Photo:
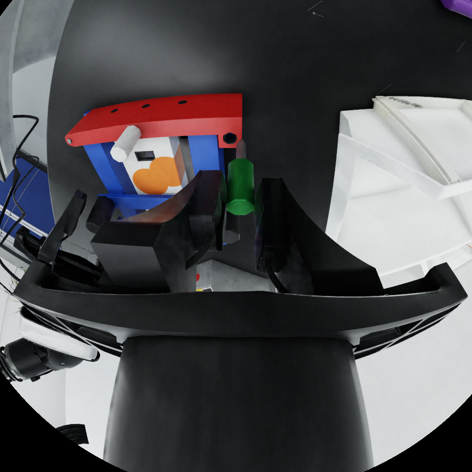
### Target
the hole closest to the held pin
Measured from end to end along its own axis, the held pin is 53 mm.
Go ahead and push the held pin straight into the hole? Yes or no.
No. Tilt the held pin's back end 4° towards the camera, pivoting on its leading end. Shift the held pin 7.6 mm left and 0.6 mm away from the camera. Then push it straight in.
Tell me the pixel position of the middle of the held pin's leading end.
[241, 140]
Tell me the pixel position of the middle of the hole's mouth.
[229, 138]
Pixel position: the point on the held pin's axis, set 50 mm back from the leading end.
[240, 203]
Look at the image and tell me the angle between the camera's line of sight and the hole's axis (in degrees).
34°
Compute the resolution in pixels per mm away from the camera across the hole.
1.2
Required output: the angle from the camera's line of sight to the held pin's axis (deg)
38°
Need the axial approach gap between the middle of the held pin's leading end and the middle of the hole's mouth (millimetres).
2.6 mm
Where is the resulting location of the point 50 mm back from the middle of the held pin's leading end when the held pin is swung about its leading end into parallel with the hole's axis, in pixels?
[241, 198]
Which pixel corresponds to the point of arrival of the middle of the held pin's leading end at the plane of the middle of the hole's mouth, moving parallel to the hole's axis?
[241, 138]
